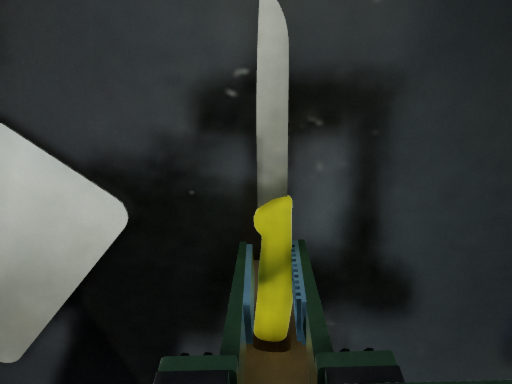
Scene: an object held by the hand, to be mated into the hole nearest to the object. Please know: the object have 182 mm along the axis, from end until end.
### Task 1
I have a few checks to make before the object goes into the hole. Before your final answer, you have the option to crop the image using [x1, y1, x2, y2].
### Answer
[200, 230, 350, 380]
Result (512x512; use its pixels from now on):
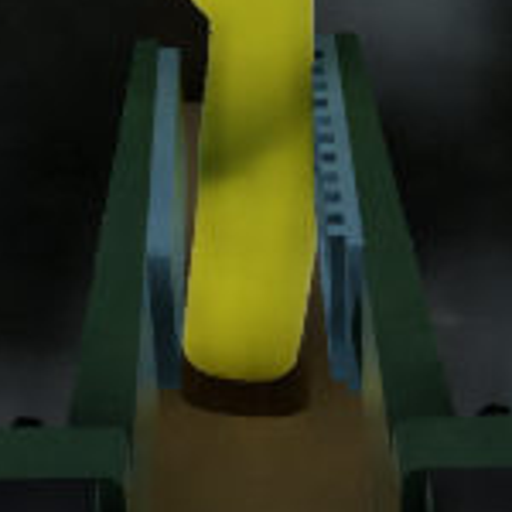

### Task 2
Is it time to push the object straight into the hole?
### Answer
Not yet. Shift the object 1.6 mm to the near side. Then guide it straight in.
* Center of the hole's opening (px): (245, 381)
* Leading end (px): (243, 370)
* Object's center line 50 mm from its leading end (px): (254, 136)
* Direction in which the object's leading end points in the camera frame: [-0.01, 0.88, 0.47]
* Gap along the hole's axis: 1.0 mm
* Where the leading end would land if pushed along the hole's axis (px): (243, 374)
